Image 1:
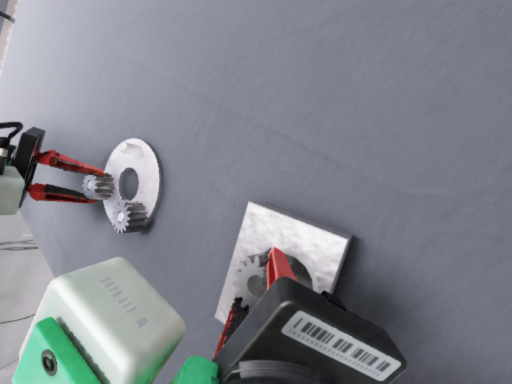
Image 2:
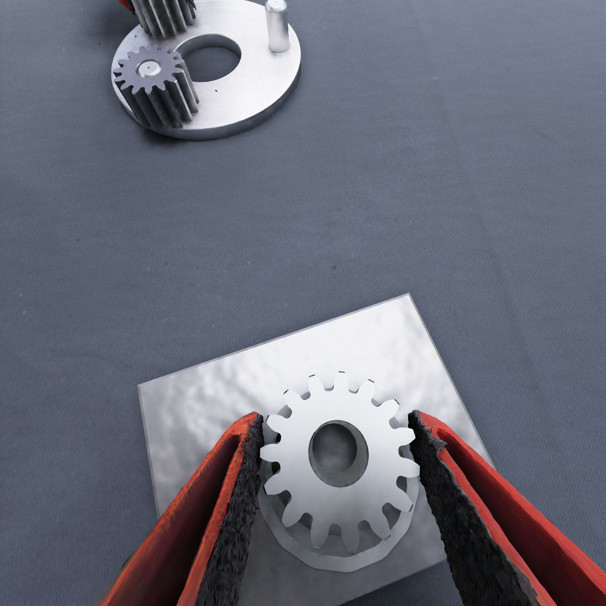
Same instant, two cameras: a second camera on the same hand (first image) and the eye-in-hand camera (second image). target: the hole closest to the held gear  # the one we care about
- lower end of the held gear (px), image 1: (273, 277)
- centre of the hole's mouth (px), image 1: (282, 283)
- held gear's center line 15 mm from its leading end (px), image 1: (263, 282)
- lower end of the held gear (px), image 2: (334, 447)
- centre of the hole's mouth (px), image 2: (335, 471)
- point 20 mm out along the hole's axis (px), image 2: (341, 488)
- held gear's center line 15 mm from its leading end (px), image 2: (336, 449)
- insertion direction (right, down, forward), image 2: [0.03, 0.31, 0.95]
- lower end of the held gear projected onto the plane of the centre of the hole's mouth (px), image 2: (333, 446)
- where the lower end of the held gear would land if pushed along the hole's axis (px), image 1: (275, 276)

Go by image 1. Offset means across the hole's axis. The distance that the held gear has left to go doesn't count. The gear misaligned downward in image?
No

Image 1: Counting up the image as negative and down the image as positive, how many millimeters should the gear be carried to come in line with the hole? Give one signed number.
+4.5 mm

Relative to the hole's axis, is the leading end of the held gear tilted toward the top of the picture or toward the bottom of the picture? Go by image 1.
down

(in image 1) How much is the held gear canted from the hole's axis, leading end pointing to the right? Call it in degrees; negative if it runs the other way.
5
